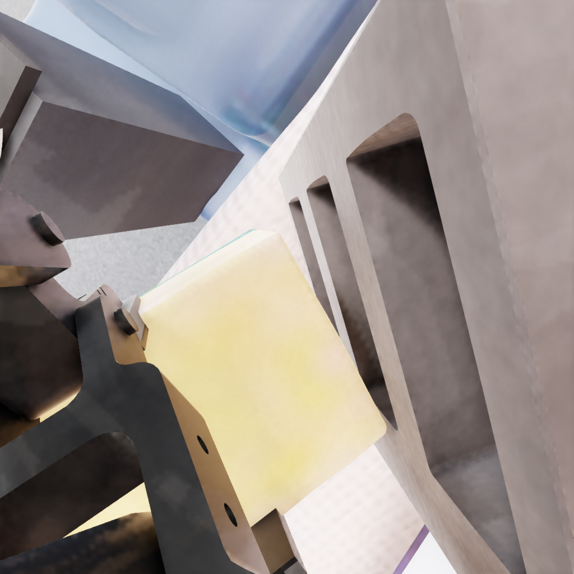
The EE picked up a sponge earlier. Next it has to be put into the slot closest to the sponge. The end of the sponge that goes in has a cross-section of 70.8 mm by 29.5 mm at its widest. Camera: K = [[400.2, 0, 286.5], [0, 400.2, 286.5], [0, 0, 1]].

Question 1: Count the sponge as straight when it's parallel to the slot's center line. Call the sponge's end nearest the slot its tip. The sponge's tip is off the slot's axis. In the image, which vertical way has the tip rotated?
Up

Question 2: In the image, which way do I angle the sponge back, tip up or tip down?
Tip down

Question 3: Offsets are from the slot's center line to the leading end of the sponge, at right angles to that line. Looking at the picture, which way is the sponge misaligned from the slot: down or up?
Down

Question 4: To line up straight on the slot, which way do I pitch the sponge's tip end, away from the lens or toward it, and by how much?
Toward the lens, 6.2°

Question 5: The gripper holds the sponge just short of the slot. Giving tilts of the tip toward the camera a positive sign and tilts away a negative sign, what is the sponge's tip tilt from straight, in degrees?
-6.2°

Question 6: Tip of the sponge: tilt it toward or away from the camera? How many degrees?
Toward, 6.2°
